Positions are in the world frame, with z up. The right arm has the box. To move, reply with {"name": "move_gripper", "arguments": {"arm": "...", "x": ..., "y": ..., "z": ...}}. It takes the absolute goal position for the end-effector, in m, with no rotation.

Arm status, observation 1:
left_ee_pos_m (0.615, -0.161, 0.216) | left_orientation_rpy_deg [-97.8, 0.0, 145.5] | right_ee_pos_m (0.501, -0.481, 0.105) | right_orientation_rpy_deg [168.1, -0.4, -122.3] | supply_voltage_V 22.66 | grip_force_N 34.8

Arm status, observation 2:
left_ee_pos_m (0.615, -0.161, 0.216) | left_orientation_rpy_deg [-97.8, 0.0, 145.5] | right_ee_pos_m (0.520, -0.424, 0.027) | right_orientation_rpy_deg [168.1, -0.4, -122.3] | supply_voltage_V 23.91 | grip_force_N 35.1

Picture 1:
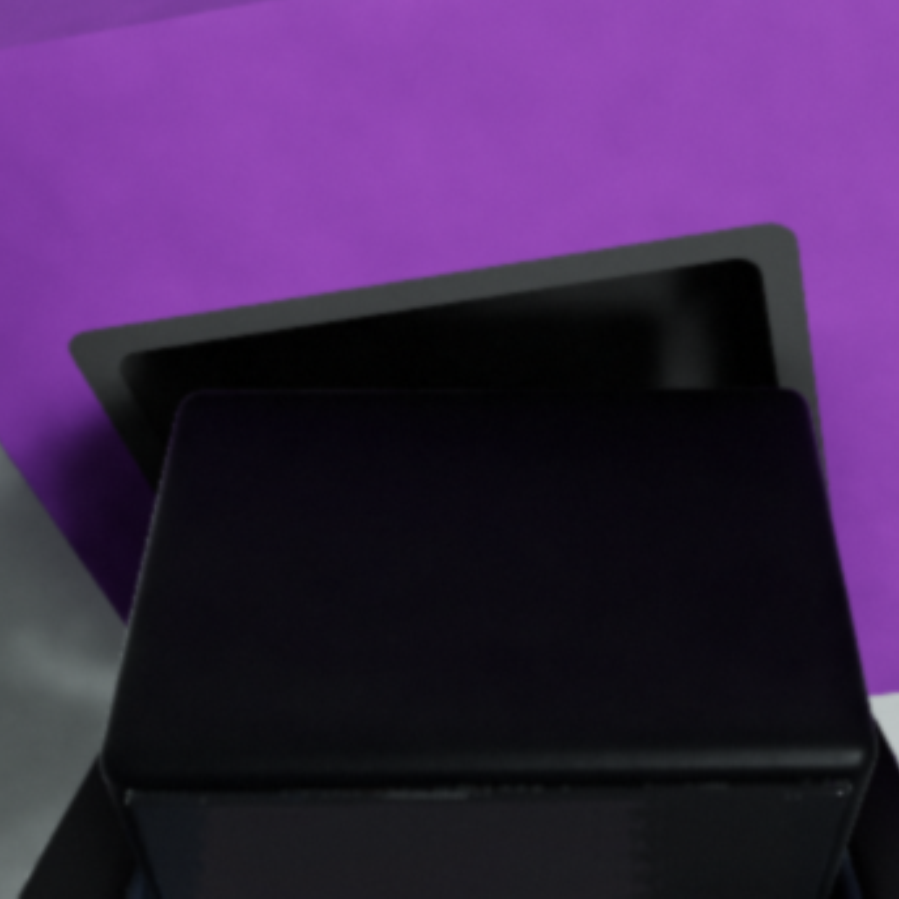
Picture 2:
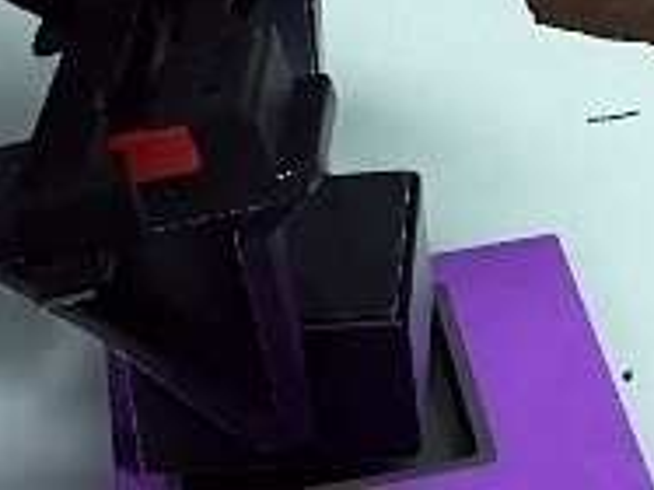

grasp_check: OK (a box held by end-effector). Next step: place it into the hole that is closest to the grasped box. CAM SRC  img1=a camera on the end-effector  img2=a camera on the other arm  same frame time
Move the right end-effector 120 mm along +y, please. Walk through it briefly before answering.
Now at (0.520, -0.424, 0.027)
Move by (0.000, 0.120, 0.000)
x: 0.520 + 0.000 = 0.520
y: -0.424 + 0.120 = -0.304
z: 0.027 + 0.000 = 0.027
Answer: {"name": "move_gripper", "arguments": {"arm": "right", "x": 0.520, "y": -0.304, "z": 0.027}}
